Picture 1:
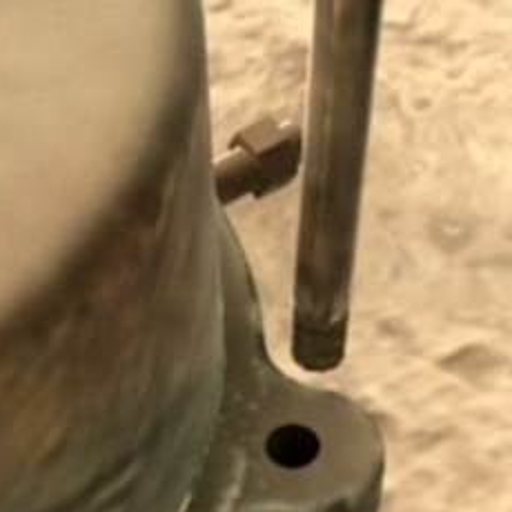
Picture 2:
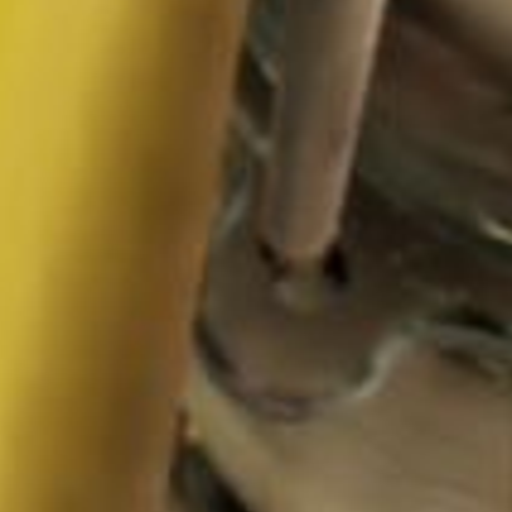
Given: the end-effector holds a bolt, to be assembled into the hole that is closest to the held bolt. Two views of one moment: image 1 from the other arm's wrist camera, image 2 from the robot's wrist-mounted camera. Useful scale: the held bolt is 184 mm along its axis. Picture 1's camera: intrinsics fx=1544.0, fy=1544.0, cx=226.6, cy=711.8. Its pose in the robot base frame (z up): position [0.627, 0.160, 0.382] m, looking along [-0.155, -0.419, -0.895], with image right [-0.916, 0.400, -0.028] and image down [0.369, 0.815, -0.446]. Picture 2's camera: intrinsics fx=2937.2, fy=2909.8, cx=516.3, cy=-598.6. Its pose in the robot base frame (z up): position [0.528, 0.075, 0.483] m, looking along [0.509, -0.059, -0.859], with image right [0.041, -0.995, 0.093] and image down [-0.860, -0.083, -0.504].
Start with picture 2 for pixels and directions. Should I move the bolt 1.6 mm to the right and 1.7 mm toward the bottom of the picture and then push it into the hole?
No. That move goes the wrong way. Tilt the bolt's tail end 2 deg toward the top of the picture, pivoting on its bottom. Move the bolt 1.6 mm to the right and 1.7 mm toward the top of the picture. Then slide it straight in.

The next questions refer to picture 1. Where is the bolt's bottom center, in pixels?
(317, 355)

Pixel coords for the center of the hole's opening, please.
(292, 446)

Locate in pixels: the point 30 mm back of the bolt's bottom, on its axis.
(339, 101)

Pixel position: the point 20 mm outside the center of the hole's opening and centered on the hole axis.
(294, 319)

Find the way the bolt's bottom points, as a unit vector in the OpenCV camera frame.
[-0.01, 0.47, 0.88]

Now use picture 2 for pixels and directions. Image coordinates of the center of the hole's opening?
(310, 274)

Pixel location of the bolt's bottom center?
(294, 244)

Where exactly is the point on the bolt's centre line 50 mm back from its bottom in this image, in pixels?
(324, 67)

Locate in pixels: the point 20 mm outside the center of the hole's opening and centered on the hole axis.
(319, 207)

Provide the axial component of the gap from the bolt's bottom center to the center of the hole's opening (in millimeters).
15.7 mm

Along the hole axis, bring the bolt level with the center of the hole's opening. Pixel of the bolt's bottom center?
(289, 295)

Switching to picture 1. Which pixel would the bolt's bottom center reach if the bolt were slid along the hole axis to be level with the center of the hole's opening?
(313, 451)

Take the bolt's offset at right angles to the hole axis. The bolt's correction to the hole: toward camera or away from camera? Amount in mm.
Away from camera, 0.6 mm.
